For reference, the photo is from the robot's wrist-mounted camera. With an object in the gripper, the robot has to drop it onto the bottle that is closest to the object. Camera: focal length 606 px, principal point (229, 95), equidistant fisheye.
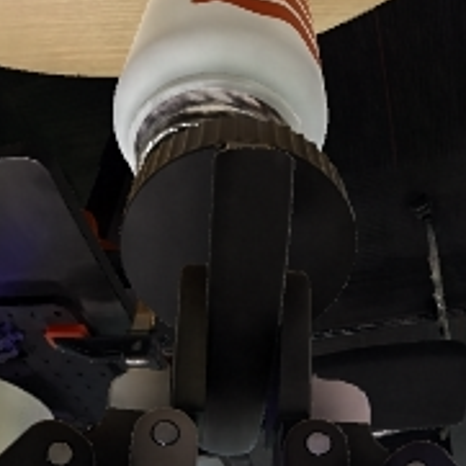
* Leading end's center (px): (238, 220)
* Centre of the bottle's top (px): (213, 183)
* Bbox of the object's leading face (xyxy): [128, 116, 347, 307]
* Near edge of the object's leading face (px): (246, 115)
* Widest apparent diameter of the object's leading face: 220 px
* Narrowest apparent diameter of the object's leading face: 191 px
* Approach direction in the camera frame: [0.05, -0.55, 0.83]
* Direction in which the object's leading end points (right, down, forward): [0.01, -0.28, 0.96]
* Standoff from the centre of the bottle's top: 32.3 mm
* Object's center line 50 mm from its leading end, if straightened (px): (231, 356)
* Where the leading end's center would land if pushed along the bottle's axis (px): (241, 154)

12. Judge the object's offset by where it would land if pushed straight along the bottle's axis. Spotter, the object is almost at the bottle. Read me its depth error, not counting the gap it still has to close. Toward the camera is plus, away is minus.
+14.5 mm

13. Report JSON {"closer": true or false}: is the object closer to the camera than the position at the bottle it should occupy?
{"closer": true}

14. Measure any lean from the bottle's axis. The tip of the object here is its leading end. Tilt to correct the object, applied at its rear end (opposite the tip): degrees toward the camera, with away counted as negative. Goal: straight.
-17.2°
